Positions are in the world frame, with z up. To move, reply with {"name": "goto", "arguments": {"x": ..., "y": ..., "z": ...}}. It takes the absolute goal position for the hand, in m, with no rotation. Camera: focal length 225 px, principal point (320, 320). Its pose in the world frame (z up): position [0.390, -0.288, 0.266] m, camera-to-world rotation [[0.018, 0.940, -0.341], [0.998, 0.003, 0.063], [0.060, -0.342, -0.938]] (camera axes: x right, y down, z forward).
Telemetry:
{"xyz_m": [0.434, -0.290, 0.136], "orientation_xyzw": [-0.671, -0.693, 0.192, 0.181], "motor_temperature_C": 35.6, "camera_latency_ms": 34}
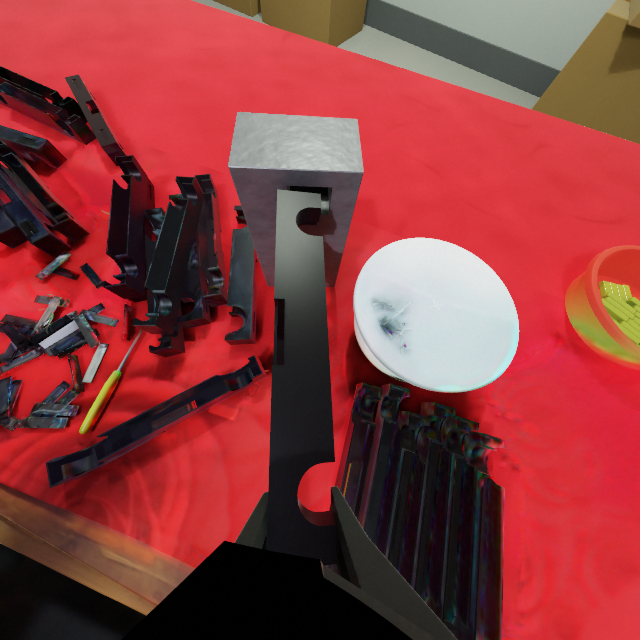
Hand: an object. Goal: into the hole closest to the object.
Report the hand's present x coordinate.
0.434

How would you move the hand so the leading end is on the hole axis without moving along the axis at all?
{"name": "goto", "arguments": {"x": 0.434, "y": -0.282, "z": 0.129}}
